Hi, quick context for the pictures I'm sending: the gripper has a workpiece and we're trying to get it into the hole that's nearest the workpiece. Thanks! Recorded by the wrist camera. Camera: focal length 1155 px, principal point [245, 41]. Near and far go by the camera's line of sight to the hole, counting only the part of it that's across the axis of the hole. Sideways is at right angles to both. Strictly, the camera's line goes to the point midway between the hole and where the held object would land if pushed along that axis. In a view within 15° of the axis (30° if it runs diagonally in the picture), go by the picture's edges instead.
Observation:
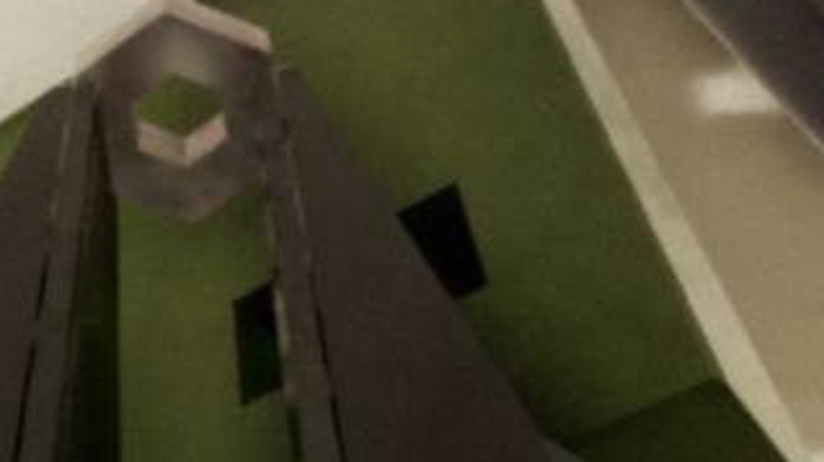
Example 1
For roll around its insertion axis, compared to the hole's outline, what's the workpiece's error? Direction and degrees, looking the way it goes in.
Counterclockwise 10°
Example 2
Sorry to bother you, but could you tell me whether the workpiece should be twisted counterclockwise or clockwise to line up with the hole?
Clockwise
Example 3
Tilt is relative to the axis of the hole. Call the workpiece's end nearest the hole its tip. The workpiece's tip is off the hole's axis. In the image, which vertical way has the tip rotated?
Down
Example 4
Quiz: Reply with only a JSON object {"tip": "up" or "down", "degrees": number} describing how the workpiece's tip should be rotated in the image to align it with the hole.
{"tip": "up", "degrees": 6}
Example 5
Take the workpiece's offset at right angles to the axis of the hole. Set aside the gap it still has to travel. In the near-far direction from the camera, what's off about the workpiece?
It's too far from the camera.
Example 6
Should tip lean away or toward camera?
away
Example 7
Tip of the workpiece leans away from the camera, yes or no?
No
